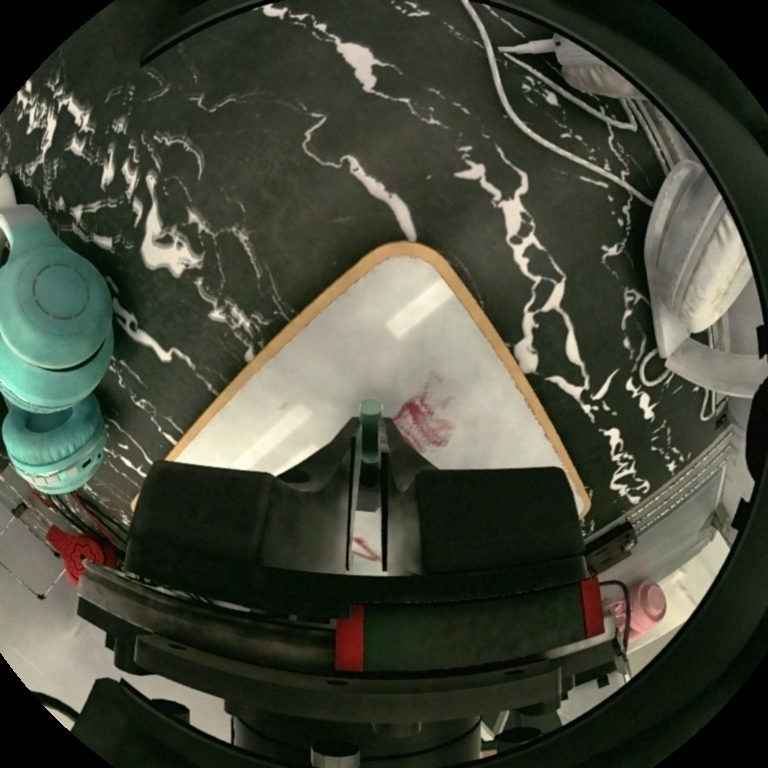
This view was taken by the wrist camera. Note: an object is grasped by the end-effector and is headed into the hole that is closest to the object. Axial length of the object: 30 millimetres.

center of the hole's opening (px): (369, 475)
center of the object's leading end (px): (371, 454)
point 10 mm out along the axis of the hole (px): (370, 466)
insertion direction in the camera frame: [-0.10, 0.71, 0.70]
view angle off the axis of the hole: 29°
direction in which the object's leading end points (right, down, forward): [-0.02, 0.85, 0.52]
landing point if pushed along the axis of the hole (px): (368, 475)

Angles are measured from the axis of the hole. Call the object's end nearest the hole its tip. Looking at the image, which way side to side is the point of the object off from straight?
Right

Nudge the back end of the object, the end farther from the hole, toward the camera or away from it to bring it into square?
Toward the camera

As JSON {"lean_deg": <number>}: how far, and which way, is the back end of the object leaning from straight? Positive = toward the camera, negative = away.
{"lean_deg": -12}
